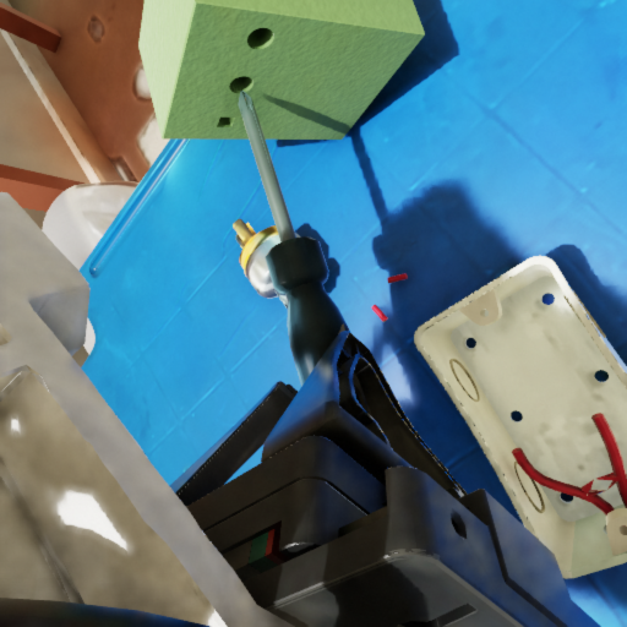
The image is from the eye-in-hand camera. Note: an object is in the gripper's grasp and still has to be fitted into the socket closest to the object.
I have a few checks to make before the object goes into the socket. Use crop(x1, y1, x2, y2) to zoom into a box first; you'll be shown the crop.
crop(200, 50, 330, 180)
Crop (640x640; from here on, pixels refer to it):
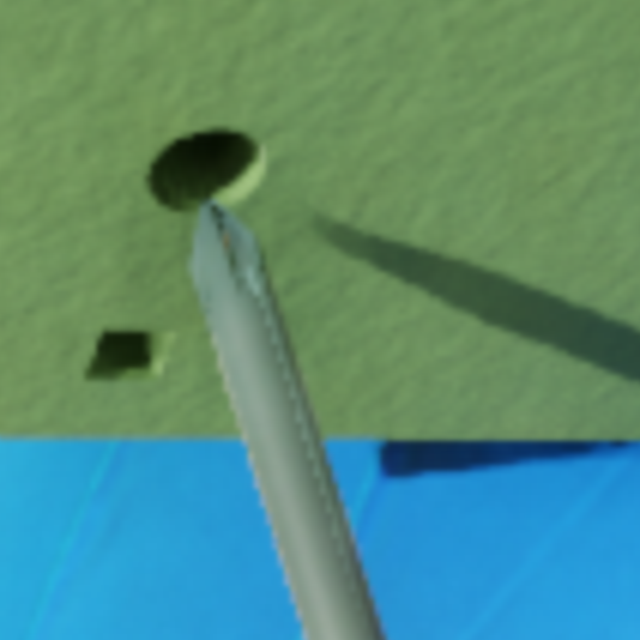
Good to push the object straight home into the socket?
Yes. It's lined up and straight, so guide it straight in.
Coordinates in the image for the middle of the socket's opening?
(206, 172)
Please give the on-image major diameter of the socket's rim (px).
122
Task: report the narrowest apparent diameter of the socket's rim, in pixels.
80
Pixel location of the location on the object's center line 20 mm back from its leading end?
(276, 416)
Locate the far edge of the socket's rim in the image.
(217, 209)
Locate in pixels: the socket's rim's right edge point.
(265, 155)
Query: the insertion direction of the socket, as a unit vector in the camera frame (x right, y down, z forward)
[-0.28, -0.95, 0.17]
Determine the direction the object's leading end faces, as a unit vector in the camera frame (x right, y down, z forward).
[-0.30, -0.94, 0.18]
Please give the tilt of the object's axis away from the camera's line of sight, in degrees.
54
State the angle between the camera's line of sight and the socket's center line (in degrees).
54
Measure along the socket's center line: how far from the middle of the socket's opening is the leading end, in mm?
2.7 mm
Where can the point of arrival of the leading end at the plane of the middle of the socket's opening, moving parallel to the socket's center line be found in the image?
(200, 175)
